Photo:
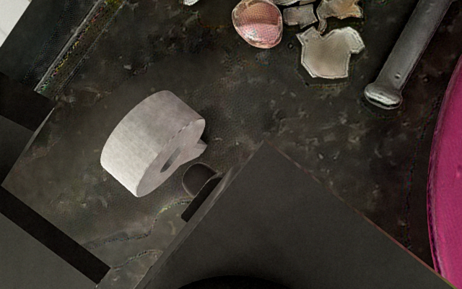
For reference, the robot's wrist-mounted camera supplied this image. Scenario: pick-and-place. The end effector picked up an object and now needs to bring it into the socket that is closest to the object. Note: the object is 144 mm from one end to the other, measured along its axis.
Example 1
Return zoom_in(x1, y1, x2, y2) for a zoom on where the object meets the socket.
zoom_in(120, 110, 220, 210)
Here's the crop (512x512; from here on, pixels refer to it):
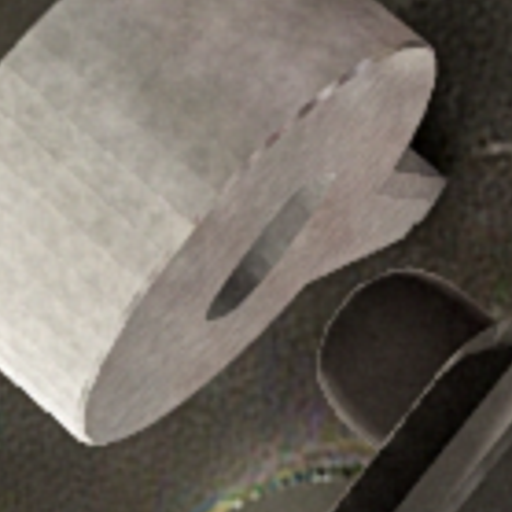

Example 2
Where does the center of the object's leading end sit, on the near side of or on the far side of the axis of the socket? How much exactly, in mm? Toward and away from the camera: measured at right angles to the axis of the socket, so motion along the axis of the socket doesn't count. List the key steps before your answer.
Leading end at (345,306), socket at (270,247)
Gap along the axis ≈ 11.8 mm
Pushed straight in, it lands at (265,238)
Its miss has a component of 9.5 px to the near side
Scale that way ≈ 2.1 px/mm
Offset = 9.5 / 2.1 = 4.5 mm
So: 4.5 mm to the near side

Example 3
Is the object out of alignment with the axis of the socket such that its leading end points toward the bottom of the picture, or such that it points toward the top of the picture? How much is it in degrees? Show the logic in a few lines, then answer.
Leading end at (345,306)
10 mm back along its center line: (413,365)
If it were straight, that would be at (414,364)
The difference has a component of 0.8 px toward the bottom of the picture
At about 9.27 px/mm, that's 0.8 / 9.27 = 0.1 mm
Its tail end leans asin(0.1 / 10) = 1° that way, so its leading end points toward the top of the picture
So: 1 degree up
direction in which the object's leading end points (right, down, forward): [-0.76, -0.63, 0.14]
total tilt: 1 degree
